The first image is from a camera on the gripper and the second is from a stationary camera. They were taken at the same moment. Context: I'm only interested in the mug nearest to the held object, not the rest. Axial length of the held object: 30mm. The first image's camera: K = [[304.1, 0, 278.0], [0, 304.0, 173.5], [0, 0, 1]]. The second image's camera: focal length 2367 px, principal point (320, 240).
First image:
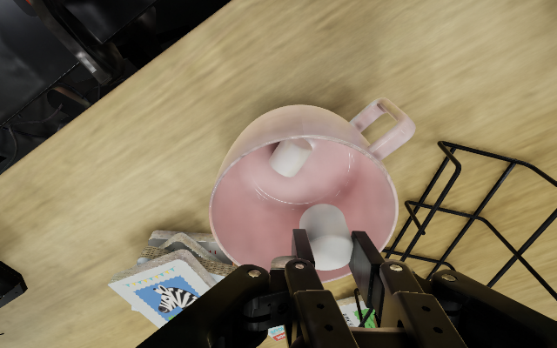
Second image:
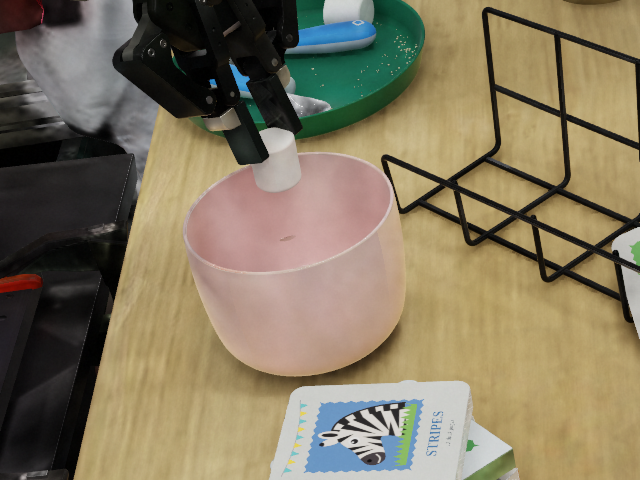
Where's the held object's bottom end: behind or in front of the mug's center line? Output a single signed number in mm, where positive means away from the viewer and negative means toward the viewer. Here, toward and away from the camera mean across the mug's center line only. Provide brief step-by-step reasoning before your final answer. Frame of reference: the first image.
The first image: leading end at (321, 219), mug at (302, 218)
The second image: leading end at (278, 182), mug at (289, 216)
Let g be the gap along the axis, d the offset away from the first image's camera, and s the offset to the right in the first image
s ≈ 12.0 mm
In the first image it looks 1.4 mm out along the axis: 0.63 g + 0.78 d - 0.04 s = 1.4
In the second image it looks 20.8 mm out along the axis: 0.84 g - 0.31 d + 0.44 s = 20.8
Solving: g = 14.9 mm, d = -9.6 mm
Final answer: -9.6
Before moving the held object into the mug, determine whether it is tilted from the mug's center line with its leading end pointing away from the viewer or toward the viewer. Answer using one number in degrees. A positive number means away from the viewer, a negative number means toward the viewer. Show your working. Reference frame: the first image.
If it were straight, the held object would be seen about 40° from end-on
It's seen about 41° from end-on
Its rear end leans 41 - 40 = 1° away from the viewer, so its leading end points toward the viewer
Final answer: -1
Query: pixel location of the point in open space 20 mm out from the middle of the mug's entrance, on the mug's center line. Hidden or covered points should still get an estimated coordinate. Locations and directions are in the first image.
(303, 239)
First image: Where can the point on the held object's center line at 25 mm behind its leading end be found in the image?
(327, 249)
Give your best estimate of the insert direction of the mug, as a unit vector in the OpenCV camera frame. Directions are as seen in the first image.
[0.01, -0.51, 0.86]
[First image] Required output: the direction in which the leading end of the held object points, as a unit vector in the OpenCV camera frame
[-0.02, -0.52, 0.86]
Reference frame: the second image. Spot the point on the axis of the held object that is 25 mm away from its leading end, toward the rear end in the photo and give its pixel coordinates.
(271, 145)
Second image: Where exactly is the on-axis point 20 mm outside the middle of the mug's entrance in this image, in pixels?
(282, 187)
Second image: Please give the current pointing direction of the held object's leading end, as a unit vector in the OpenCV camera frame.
[0.16, 0.83, 0.53]
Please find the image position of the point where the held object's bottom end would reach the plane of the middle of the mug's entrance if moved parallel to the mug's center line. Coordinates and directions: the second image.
(283, 203)
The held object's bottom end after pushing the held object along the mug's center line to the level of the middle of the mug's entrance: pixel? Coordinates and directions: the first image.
(318, 205)
